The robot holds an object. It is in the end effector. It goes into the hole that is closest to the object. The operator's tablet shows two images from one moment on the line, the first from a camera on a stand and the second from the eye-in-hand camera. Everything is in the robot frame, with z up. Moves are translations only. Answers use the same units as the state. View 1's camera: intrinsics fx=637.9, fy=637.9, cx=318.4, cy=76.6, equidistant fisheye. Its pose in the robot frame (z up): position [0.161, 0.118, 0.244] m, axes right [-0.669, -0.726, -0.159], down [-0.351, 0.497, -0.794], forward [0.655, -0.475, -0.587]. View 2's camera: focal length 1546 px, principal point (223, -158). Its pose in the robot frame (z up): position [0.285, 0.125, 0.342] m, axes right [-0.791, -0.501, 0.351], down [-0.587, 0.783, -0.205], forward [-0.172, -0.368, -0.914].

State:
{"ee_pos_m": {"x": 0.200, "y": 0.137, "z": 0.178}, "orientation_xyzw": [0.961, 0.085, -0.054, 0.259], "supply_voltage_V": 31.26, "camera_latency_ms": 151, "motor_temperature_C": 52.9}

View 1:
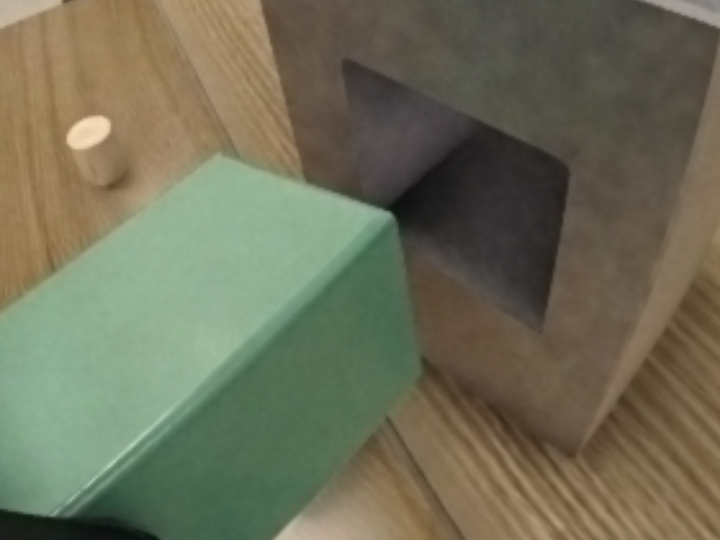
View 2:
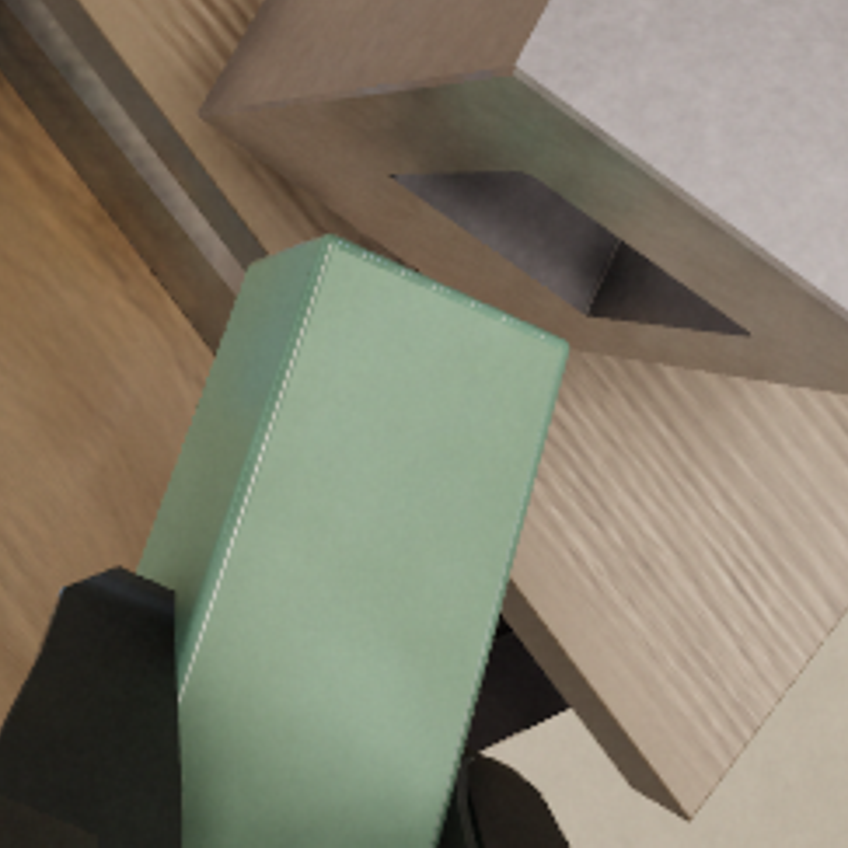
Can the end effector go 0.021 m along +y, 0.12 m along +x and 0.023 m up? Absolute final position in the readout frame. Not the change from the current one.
{"x": 0.320, "y": 0.158, "z": 0.201}
